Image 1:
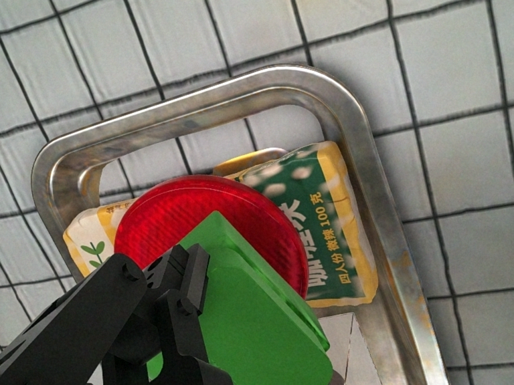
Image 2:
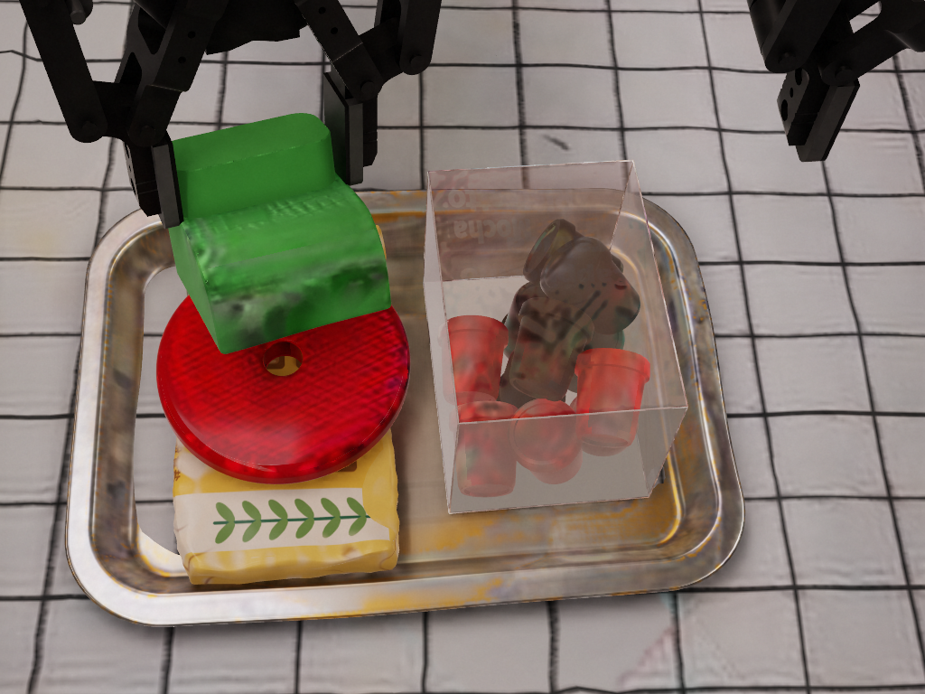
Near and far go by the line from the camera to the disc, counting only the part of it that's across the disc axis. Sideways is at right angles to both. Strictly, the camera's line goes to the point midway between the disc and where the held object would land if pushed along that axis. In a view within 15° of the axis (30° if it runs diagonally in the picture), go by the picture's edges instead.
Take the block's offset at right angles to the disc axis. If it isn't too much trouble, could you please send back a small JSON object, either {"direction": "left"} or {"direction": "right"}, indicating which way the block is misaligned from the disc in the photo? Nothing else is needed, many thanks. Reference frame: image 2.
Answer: {"direction": "right"}
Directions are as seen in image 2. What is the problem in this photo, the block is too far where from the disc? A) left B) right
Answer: B
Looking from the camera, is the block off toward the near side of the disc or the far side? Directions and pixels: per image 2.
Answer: Far side
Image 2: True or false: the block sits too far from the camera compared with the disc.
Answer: True
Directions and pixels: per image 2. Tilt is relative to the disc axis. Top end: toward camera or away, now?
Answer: away
